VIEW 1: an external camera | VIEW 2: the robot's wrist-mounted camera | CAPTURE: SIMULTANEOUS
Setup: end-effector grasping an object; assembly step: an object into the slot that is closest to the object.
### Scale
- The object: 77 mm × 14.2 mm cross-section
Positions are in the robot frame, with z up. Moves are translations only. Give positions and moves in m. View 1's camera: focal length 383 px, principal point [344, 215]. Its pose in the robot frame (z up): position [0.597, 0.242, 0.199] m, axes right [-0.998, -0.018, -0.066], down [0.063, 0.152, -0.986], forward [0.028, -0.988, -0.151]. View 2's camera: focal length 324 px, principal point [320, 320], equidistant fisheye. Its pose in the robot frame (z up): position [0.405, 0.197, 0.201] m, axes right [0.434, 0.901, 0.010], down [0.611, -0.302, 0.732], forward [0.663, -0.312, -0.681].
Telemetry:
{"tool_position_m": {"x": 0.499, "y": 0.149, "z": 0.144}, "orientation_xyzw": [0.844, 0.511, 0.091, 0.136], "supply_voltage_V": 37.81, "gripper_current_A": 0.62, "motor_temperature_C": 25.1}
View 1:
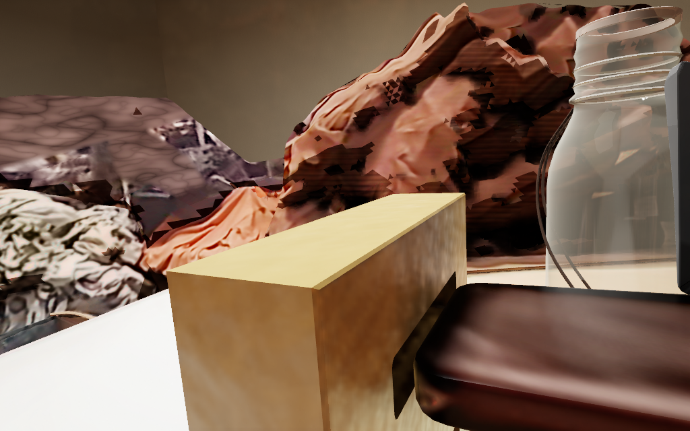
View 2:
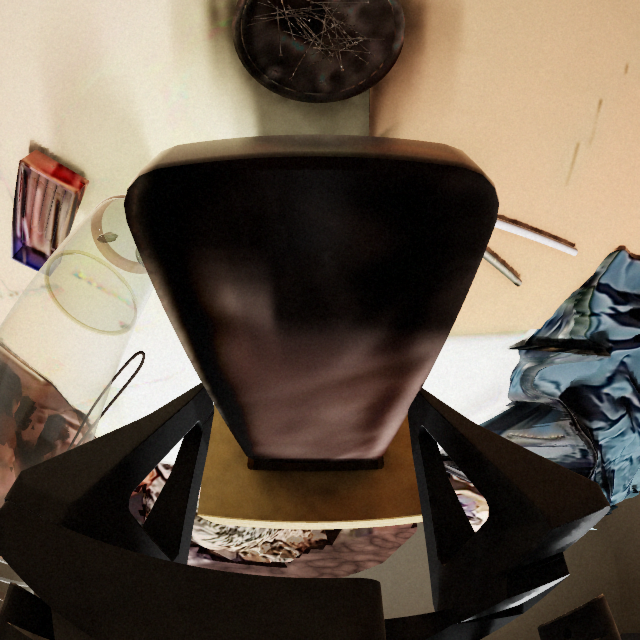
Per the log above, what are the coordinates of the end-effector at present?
{"x": 0.499, "y": 0.149, "z": 0.144}
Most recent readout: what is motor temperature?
25.1 C
